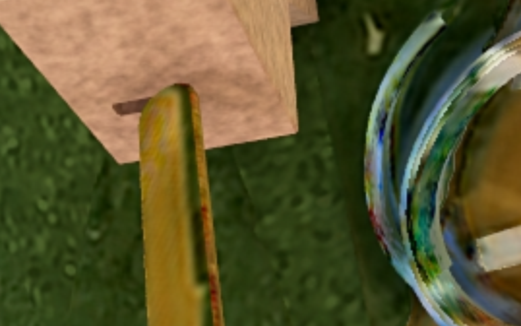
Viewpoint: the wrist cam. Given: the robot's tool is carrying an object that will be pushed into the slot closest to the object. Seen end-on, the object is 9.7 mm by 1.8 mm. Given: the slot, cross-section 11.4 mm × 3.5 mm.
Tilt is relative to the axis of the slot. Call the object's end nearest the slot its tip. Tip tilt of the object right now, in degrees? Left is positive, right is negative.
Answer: +3°

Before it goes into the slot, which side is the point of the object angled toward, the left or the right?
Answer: It's angled toward the left.

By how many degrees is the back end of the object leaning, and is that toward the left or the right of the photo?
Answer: 3°, toward the right.

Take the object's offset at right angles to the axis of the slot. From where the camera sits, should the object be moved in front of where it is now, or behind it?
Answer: behind

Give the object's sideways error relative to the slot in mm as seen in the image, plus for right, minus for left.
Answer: +2.1 mm

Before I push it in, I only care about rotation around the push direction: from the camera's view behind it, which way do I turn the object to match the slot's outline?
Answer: Clockwise

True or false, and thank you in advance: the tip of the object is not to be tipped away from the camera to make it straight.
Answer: True

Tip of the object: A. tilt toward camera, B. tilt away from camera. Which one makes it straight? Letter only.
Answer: A

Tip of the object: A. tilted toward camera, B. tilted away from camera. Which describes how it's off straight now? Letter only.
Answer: B
